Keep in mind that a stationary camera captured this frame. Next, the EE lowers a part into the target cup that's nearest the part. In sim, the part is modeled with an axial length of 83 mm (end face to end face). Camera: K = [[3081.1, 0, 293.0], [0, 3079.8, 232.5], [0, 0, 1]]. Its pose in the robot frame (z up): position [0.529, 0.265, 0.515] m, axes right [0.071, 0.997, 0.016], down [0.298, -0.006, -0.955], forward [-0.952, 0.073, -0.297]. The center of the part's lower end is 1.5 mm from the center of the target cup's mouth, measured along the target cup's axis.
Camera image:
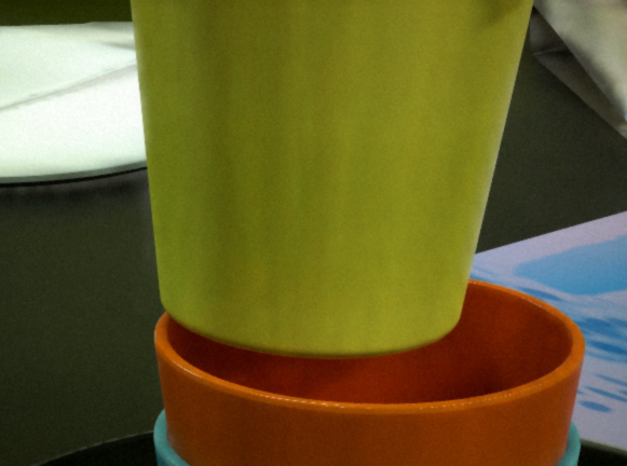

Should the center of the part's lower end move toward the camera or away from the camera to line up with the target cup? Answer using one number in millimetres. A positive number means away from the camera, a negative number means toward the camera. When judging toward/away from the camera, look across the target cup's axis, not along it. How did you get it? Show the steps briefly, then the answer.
Bottom at [309, 312], target cup at [370, 332]
Gap along the axis ≈ 1.5 mm
Pushed straight in, it lands at [309, 319]
Its miss has a component of 11.1 px away from the camera
Scale that way ≈ 1.79 px/mm
Offset = 11.1 / 1.79 = 6.2 mm
So: -6.2
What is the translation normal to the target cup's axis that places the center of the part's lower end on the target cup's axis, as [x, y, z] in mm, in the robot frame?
[7.2, 10.4, 0.0]
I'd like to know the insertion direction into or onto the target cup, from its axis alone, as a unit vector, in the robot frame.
[0.00, 0.00, -1.00]
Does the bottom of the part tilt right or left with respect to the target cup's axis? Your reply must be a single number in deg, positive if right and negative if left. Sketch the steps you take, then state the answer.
Bottom at [309, 312]
50 mm back along its center line: [326, 46]
If it were straight, that would be at [314, 46]
The difference has a component of 12.1 px right
At about 5.61 px/mm, that's 12.1 / 5.61 = 2.2 mm
Its top leans asin(2.2 / 50) = 3° that way, so its bottom points left
So: -3
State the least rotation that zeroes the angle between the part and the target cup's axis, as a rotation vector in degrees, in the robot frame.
[2, 0, 0]
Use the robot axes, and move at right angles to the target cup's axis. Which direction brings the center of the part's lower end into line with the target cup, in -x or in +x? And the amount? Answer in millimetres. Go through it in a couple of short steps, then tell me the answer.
Move right ≈ 11.1 mm, along [0.09, 1.00, 0.00]
Move away from the camera ≈ -6.2 mm, along [-1.00, 0.09, 0.00]
x: 11.1 × 0.09 + -6.2 × -1.0 = 7.2 mm
So: +x, 7.2 mm
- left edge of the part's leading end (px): [160, 302]
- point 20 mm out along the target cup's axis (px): [372, 227]
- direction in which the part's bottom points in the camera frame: [-0.06, 0.95, 0.29]
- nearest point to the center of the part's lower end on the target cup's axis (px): [370, 324]
